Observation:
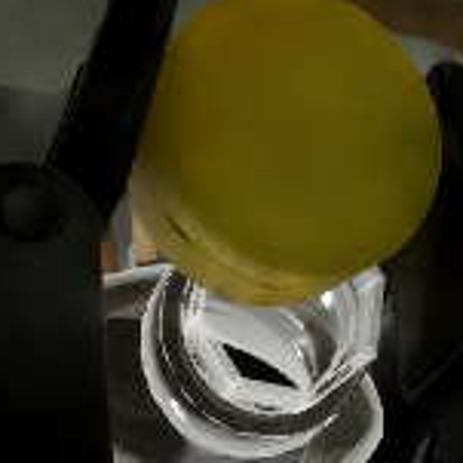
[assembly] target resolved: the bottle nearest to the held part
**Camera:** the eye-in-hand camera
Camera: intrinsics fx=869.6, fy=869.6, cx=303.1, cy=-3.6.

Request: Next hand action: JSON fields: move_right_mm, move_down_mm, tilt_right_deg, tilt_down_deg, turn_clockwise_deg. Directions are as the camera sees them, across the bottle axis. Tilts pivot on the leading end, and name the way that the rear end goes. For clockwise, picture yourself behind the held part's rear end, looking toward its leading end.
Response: {"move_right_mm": 9.5, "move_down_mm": 10.3, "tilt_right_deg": -8, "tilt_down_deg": 0, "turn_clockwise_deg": 0}
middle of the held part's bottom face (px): (261, 163)
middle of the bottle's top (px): (291, 295)
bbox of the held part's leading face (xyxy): [125, 38, 386, 306]
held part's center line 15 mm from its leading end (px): (305, 119)
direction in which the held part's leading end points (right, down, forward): [-0.36, 0.48, 0.80]
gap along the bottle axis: 0.0245 m
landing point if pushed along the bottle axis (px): (230, 219)
